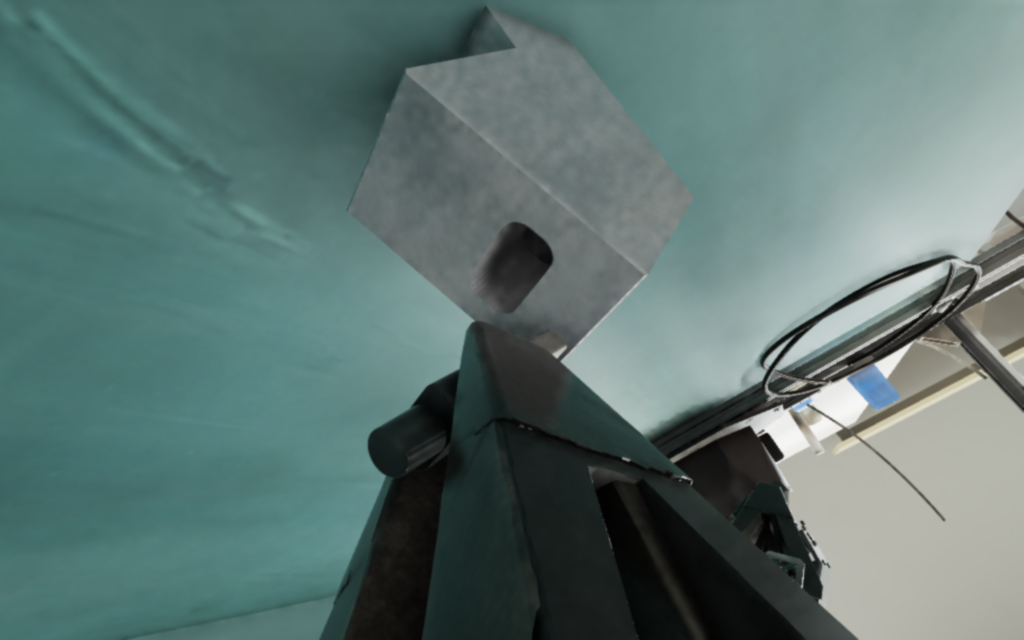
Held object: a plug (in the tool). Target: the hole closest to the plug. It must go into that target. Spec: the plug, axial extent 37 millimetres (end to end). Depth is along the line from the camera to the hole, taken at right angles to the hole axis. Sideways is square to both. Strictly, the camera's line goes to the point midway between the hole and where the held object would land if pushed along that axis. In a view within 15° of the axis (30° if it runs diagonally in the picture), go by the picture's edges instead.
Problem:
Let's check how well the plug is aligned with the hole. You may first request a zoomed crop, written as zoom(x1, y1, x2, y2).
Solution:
zoom(250, 120, 750, 620)
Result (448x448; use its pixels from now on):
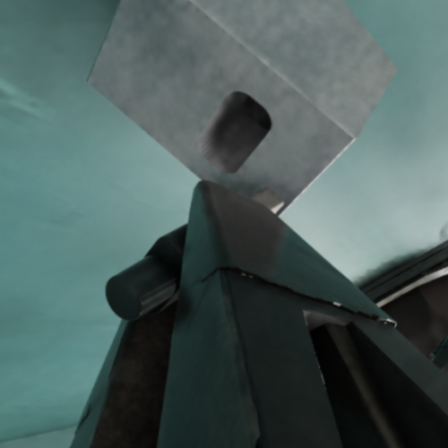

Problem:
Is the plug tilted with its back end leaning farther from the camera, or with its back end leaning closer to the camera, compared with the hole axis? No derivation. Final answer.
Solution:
closer

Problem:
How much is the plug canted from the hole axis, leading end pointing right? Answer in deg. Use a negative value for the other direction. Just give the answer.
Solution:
13

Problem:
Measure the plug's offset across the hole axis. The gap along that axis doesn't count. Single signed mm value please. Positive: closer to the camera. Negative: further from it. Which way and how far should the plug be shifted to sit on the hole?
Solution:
8

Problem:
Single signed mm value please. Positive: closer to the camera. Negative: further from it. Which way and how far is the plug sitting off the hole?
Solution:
-8

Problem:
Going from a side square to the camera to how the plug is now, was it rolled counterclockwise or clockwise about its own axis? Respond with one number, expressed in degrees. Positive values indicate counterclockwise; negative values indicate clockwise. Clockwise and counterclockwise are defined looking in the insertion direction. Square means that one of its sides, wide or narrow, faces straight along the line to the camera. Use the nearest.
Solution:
14

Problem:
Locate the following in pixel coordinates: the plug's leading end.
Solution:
(258, 214)

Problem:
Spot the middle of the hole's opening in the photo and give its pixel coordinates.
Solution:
(232, 134)

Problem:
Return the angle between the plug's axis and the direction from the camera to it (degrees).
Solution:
35

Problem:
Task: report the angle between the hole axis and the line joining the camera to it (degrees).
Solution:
35

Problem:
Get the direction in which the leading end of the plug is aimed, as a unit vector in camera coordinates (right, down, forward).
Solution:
[0.52, -0.24, 0.82]

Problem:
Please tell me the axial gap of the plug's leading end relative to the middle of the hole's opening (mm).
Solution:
3

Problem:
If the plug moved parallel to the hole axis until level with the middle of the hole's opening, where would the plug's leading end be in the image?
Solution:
(264, 206)

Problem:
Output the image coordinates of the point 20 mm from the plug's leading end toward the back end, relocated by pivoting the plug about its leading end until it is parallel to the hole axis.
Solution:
(210, 278)
